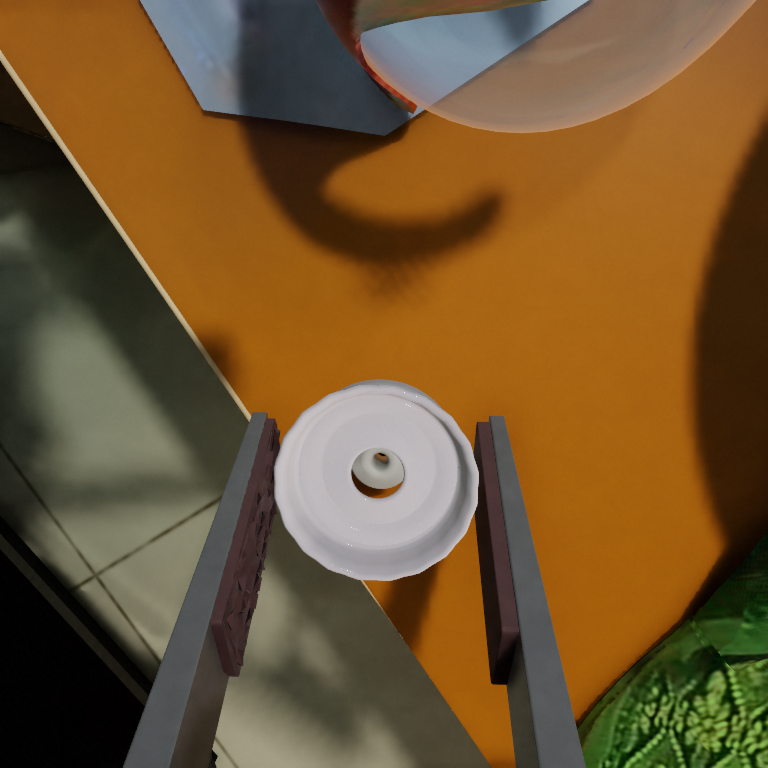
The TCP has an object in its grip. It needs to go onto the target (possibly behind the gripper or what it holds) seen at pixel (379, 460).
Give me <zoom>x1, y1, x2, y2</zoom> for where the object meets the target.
<zoom>250, 320, 510, 580</zoom>
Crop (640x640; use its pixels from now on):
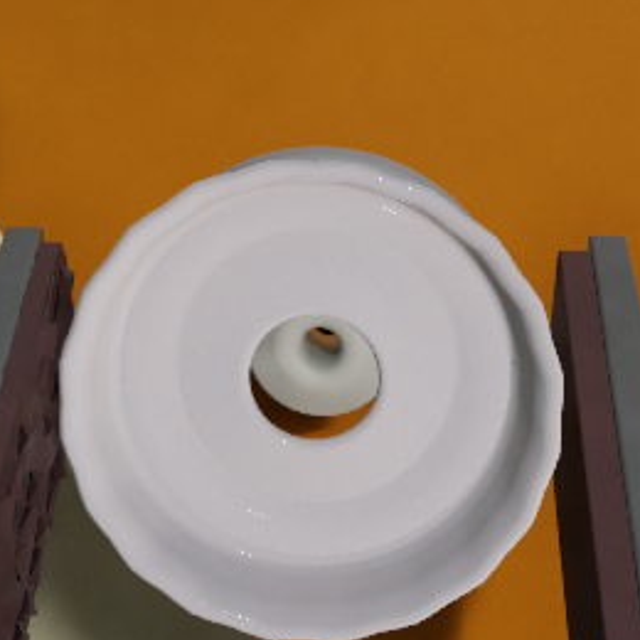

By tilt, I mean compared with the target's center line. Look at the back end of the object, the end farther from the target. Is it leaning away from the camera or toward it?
Toward it

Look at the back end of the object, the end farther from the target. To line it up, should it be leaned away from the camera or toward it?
Away

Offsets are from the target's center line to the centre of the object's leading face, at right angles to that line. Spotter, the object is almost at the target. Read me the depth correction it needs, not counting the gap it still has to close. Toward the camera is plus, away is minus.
-2.3 mm

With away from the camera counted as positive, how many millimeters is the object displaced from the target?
-2.3 mm

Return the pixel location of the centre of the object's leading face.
(320, 336)

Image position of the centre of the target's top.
(319, 346)

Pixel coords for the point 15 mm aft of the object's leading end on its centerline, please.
(313, 381)

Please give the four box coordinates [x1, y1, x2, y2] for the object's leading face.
[129, 146, 514, 517]

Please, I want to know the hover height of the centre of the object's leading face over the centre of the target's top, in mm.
3.3 mm

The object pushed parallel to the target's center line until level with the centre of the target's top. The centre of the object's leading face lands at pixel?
(323, 326)

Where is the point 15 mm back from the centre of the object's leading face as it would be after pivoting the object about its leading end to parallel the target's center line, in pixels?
(302, 382)
